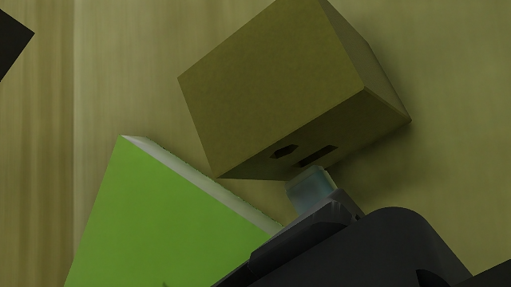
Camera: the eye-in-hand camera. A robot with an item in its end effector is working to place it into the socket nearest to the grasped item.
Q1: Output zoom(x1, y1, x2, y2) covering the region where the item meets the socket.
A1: zoom(210, 70, 360, 220)
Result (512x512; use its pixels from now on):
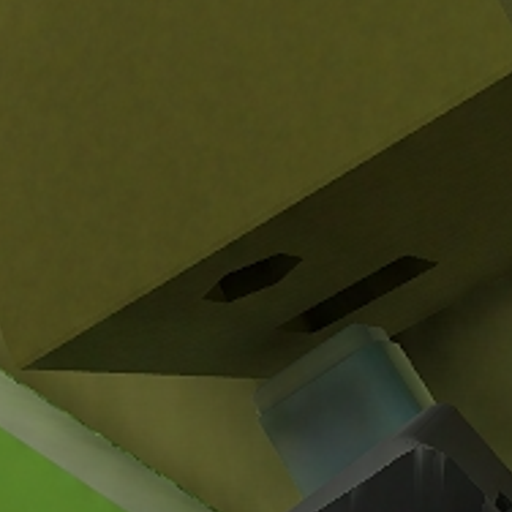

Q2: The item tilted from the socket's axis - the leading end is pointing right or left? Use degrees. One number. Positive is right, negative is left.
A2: -7

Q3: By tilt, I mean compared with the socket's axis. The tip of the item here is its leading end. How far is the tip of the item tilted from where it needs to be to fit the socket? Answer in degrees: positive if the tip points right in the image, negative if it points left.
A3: -7°
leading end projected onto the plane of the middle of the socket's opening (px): [302, 330]

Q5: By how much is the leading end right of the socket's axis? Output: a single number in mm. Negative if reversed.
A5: -7

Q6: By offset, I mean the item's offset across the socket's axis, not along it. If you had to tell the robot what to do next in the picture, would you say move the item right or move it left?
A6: I'd say move it right.

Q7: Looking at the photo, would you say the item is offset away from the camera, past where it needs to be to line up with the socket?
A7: Yes
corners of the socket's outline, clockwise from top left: [271, 329], [405, 254], [440, 263], [313, 334]
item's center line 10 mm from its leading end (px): [362, 436]
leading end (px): [314, 358]

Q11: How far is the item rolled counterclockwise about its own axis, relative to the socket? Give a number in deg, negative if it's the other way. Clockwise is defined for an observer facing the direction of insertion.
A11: -6

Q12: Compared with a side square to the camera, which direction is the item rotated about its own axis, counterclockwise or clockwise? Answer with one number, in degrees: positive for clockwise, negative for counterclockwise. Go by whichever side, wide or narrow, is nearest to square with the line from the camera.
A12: -14
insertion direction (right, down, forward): [-0.37, -0.87, 0.32]
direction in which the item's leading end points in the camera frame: [-0.48, -0.82, 0.32]
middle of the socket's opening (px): [356, 296]
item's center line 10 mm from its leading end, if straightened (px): [351, 441]
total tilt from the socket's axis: 7°
